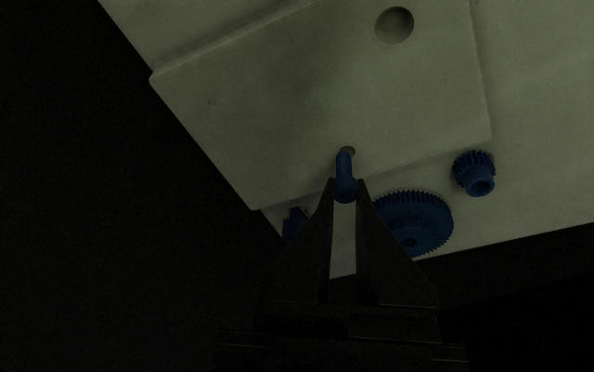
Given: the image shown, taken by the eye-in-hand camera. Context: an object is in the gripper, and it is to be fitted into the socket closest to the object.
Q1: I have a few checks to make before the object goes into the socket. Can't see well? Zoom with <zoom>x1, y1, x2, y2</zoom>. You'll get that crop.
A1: <zoom>280, 100, 380, 200</zoom>
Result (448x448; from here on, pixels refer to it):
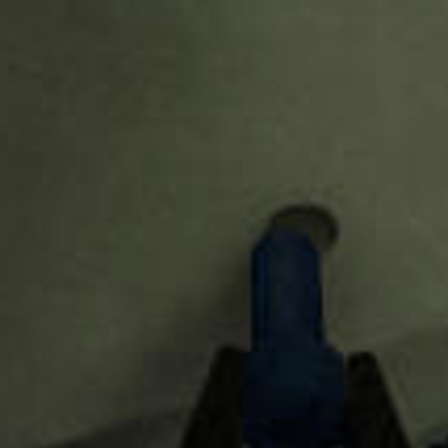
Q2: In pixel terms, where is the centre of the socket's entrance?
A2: x=301, y=233
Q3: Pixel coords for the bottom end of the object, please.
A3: x=284, y=256
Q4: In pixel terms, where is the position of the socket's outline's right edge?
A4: x=338, y=230
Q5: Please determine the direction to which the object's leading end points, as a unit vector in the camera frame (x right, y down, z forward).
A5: [0.05, -0.71, 0.71]
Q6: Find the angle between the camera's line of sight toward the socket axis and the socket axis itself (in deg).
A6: 40
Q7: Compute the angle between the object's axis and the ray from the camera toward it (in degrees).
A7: 41
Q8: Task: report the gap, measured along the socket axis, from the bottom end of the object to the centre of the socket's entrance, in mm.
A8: 10.1
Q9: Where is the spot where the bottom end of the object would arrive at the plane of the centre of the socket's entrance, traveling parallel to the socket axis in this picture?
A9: x=282, y=202
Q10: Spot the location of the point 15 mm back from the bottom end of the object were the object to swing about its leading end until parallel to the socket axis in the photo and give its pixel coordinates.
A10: x=289, y=342
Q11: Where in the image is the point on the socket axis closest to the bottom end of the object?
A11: x=305, y=287
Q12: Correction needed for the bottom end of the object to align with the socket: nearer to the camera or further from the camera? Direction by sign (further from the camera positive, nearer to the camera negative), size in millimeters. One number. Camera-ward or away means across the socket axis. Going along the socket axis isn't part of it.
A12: 5.1
